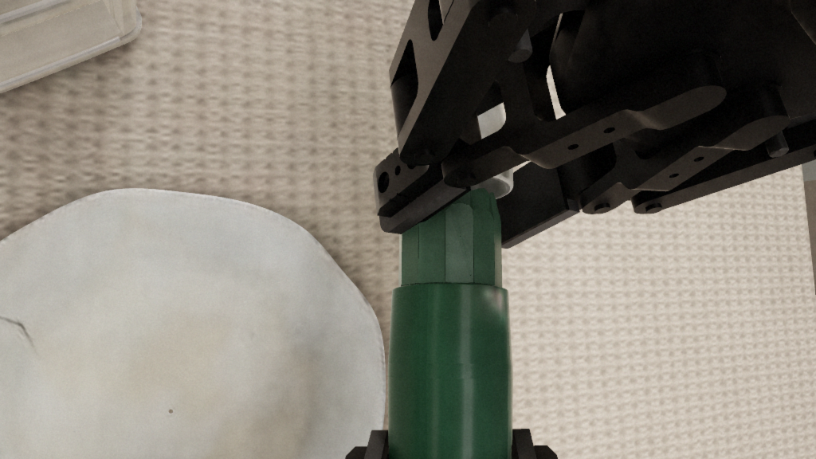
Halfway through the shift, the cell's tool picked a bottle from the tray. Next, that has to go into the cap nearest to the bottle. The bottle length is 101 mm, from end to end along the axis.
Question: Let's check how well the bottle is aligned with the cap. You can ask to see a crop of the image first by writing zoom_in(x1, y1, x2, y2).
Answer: zoom_in(270, 29, 700, 459)
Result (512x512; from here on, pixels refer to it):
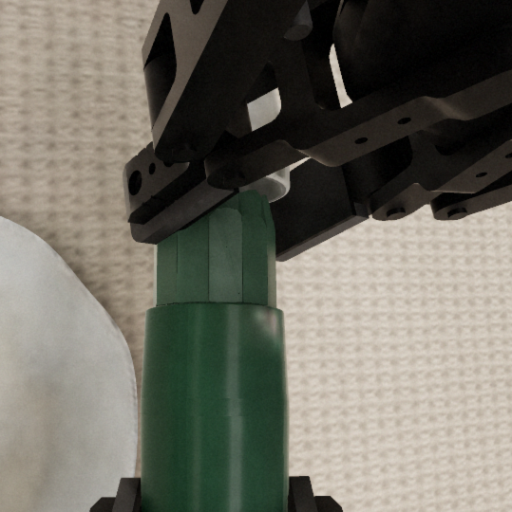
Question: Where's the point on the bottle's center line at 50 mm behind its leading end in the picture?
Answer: (214, 382)
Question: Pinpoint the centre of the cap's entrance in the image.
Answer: (220, 191)
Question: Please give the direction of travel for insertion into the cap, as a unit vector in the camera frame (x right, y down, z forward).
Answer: [0.01, -0.98, 0.22]
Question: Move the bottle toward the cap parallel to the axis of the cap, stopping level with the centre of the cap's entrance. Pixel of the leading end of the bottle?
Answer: (214, 187)
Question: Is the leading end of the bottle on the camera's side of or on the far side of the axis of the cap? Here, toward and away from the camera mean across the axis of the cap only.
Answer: Camera's side
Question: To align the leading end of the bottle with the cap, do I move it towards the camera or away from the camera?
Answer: Away
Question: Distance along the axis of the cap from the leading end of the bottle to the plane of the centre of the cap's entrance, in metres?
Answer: 0.0035 m
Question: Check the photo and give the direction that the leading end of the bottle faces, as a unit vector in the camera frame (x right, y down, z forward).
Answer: [0.01, -0.98, 0.22]
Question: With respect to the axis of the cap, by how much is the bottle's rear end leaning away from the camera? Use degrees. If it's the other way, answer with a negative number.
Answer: 0
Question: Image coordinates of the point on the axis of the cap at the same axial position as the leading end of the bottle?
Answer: (220, 203)
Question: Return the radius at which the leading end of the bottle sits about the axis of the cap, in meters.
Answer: 0.0044 m
